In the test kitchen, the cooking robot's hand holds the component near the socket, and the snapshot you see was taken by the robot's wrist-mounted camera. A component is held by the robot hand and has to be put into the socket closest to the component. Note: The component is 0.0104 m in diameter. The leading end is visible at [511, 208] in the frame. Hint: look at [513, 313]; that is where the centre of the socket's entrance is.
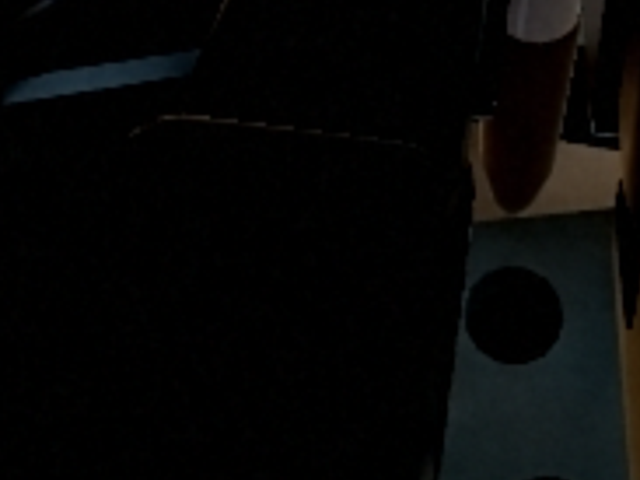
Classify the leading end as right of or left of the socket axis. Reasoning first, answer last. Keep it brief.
Leading end at [511, 208], socket at [513, 313]
Gap along the axis ≈ 21.7 mm
Pushed straight in, it lands at [499, 311]
Its miss has a component of 14.1 px left
Scale that way ≈ 7.69 px/mm
Offset = 14.1 / 7.69 = 1.8 mm
So: Left
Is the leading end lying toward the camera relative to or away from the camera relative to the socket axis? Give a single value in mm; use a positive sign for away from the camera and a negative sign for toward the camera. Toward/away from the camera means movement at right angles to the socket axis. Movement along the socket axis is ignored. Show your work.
Leading end at [511, 208], socket at [513, 313]
Gap along the axis ≈ 21.7 mm
Pushed straight in, it lands at [499, 311]
Its miss has a component of 0.3 px away from the camera
Scale that way ≈ 7.52 px/mm
Offset = 0.3 / 7.52 = 0.0 mm
So: 0.0
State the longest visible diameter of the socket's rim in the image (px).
100 px
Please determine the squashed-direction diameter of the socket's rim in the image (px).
95 px
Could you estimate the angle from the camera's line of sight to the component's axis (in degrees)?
35 degrees
